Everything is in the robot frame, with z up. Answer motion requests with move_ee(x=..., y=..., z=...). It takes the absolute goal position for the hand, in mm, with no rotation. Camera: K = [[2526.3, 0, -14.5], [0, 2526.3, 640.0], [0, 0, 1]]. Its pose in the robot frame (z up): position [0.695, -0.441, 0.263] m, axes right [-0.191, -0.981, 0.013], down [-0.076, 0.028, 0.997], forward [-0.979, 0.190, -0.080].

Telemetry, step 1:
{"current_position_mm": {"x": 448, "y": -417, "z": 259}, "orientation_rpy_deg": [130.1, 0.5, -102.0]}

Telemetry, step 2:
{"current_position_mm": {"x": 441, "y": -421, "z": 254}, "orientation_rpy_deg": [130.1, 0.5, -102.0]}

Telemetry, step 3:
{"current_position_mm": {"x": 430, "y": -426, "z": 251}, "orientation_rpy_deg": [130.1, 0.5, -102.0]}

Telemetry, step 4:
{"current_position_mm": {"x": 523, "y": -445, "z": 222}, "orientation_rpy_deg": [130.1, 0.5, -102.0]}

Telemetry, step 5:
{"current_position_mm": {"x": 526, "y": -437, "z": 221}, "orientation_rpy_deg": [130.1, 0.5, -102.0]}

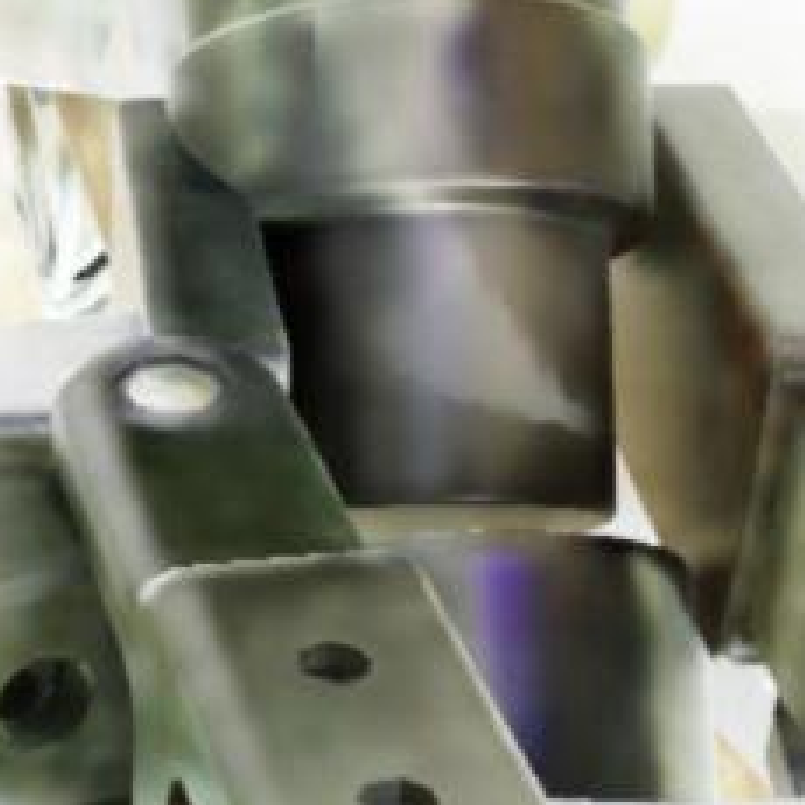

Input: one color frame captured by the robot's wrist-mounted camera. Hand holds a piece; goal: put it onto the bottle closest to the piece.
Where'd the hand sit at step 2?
{"x": 441, "y": -421, "z": 254}
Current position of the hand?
{"x": 526, "y": -437, "z": 221}
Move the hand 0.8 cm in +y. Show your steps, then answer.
Now at {"x": 526, "y": -437, "z": 221}
Move by {"x": 0, "y": 8, "z": 0}
x: 526 + 0 = 526
y: -437 + 8 = -429
z: 221 + 0 = 221
Final answer: move_ee(x=526, y=-429, z=221)
